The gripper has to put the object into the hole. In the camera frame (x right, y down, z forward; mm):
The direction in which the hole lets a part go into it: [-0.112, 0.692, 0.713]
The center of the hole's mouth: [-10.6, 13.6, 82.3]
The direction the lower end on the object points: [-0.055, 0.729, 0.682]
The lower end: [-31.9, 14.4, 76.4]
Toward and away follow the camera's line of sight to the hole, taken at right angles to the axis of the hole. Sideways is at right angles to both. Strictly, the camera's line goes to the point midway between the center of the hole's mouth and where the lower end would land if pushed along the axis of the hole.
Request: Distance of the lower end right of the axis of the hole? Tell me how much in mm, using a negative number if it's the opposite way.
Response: -22
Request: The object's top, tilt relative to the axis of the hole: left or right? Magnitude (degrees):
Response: left, 2°
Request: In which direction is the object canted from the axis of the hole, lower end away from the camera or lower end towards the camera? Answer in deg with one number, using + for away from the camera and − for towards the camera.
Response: -4
